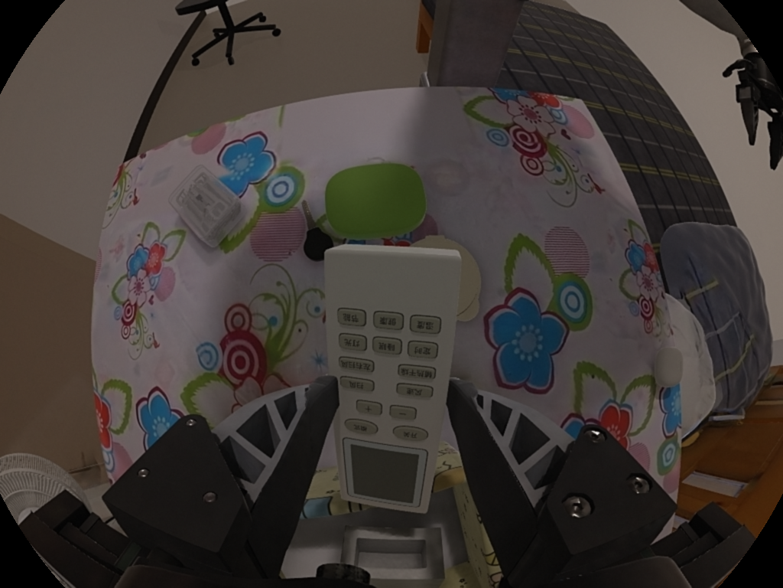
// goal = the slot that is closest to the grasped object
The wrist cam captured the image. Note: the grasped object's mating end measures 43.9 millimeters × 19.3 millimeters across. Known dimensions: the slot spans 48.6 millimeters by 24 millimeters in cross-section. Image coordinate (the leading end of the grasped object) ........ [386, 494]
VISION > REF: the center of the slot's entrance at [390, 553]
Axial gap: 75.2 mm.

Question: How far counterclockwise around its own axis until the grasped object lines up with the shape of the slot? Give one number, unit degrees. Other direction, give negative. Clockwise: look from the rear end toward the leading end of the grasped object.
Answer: +9

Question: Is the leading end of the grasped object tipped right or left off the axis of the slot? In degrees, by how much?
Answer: 0°

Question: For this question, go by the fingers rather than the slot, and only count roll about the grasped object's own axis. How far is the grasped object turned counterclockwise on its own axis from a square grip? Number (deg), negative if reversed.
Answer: -11

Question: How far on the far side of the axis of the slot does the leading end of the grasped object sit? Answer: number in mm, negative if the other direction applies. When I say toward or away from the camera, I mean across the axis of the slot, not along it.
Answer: +7.3

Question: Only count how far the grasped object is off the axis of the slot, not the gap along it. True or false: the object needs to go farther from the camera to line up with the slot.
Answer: False

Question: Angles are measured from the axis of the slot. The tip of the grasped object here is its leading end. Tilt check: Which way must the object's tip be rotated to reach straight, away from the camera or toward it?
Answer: The tip must be rotated 6° away from the camera.

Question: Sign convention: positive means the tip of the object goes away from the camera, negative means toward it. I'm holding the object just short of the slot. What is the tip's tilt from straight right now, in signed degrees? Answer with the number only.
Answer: -6
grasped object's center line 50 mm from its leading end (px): [389, 425]
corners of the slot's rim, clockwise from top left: [356, 537], [425, 539], [427, 568], [353, 566]
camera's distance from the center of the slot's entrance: 23.4 cm
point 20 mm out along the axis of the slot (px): [391, 544]
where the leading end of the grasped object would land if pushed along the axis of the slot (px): [385, 544]
